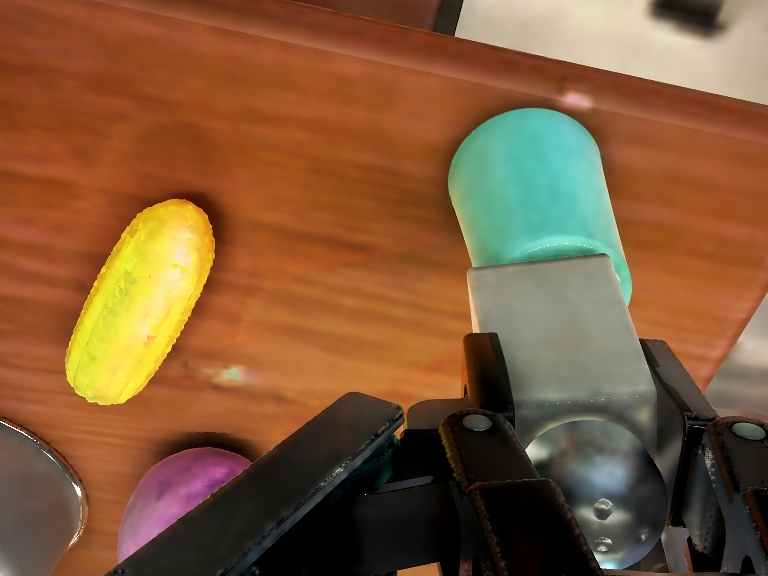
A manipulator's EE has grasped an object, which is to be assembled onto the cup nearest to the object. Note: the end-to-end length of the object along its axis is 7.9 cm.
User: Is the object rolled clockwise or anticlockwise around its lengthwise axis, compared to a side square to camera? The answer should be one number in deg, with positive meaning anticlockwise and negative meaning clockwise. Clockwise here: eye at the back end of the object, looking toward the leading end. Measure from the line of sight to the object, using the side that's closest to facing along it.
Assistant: -10
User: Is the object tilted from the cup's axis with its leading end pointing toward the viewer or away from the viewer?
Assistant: Away
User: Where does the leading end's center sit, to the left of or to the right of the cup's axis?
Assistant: Left
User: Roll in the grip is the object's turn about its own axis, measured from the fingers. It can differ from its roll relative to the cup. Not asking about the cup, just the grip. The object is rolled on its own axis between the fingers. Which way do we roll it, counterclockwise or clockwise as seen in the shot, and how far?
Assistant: Clockwise, 8°
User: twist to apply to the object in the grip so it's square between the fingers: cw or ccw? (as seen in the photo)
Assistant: cw
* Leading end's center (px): [540, 320]
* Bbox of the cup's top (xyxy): [486, 240, 631, 355]
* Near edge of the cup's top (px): [544, 243]
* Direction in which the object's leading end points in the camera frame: [0.06, -0.42, 0.90]
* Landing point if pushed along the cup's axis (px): [537, 305]
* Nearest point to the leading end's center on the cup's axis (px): [563, 316]
